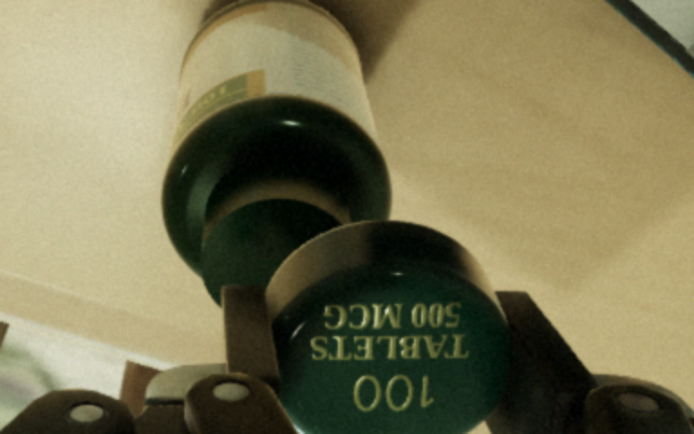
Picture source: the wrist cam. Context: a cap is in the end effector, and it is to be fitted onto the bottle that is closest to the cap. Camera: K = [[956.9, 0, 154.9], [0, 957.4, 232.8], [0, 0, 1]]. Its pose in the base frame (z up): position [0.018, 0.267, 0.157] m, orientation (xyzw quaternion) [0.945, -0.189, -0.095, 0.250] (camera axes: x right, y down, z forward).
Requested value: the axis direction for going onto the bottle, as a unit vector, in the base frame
[0.00, 0.00, -1.00]

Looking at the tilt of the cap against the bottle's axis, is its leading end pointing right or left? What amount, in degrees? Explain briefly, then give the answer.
Leading end at [375, 316]
10 mm back along its center line: [382, 352]
If it were straight, that would be at [382, 352]
The difference has a component of 0.2 px right
At about 6.28 px/mm, that's 0.2 / 6.28 = 0.0 mm
Its back end leans asin(0.0 / 10) = 0° that way
So: 0 deg

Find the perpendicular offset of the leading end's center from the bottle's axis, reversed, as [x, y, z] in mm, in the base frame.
[-16.7, 0.8, 0.0]

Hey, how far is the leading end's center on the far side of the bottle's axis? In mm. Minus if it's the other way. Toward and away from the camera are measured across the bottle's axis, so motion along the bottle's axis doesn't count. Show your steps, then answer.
Leading end at [375, 316], bottle at [278, 266]
Gap along the axis ≈ 24.0 mm
Pushed straight on, it lands at [361, 243]
Its miss has a component of 13.4 px towards the camera
Scale that way ≈ 4.34 px/mm
Offset = 13.4 / 4.34 = 3.1 mm
So: -3.1

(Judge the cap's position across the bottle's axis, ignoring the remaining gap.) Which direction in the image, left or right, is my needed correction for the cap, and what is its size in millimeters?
Left, 16.4 mm

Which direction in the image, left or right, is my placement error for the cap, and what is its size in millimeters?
Right, 16.4 mm

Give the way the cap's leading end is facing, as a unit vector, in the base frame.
[0.00, 0.01, -1.00]
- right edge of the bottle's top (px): [357, 258]
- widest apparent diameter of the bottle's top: 157 px
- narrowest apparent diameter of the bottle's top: 131 px
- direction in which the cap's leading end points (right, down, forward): [0.08, -0.52, 0.85]
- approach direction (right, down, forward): [0.09, -0.51, 0.86]
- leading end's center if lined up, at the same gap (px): [281, 340]
